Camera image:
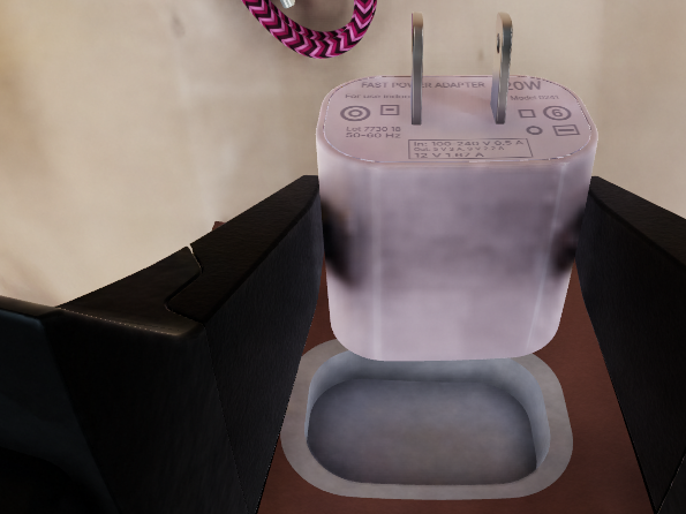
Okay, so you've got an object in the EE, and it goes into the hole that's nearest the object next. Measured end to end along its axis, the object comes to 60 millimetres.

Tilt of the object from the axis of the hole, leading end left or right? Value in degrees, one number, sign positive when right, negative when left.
+5
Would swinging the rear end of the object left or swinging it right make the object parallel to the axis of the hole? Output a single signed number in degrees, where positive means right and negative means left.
+5
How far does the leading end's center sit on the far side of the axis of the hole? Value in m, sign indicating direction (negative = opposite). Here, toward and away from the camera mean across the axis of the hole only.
+0.012
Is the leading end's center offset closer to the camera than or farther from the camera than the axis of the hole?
farther
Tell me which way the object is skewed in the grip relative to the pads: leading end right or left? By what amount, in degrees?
0°
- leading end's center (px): (444, 305)
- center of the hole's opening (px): (428, 413)
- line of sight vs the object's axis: 43°
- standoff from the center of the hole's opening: 0.021 m
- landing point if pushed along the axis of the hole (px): (431, 368)
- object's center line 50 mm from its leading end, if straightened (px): (485, 75)
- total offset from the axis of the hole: 0.012 m
